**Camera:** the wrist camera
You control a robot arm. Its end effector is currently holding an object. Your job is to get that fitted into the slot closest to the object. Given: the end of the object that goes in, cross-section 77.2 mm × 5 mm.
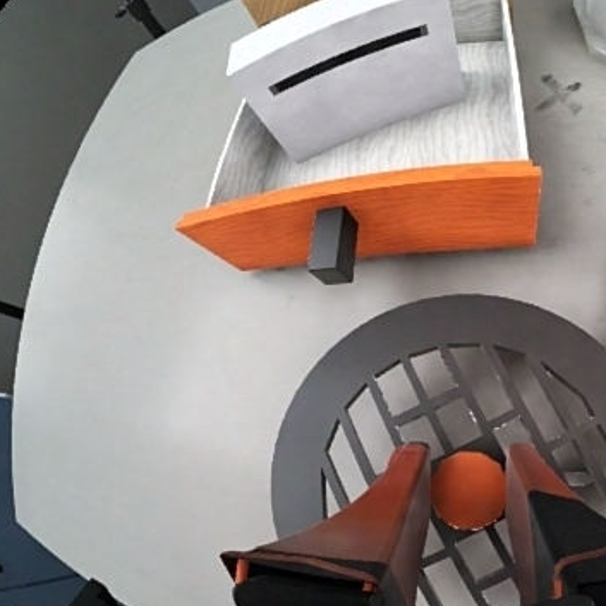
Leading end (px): (384, 314)
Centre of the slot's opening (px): (346, 57)
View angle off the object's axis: 63°
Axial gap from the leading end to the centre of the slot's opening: 132 mm
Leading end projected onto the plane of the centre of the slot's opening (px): (335, 104)
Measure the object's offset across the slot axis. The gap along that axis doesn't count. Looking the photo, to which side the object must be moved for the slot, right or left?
Right
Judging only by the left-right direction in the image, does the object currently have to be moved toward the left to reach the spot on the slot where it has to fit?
No
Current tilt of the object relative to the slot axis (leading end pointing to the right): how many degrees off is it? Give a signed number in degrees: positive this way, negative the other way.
-8
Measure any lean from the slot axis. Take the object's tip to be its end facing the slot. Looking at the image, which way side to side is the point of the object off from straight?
Left
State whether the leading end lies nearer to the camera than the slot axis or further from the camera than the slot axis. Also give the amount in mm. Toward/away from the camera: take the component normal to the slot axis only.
30 mm further
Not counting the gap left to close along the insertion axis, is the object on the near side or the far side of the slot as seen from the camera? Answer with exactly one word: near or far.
far
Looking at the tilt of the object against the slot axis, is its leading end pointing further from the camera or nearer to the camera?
Further
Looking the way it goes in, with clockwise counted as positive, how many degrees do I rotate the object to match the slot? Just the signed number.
-9
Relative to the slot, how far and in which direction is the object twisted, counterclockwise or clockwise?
It's twisted 9° clockwise.
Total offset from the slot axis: 32 mm
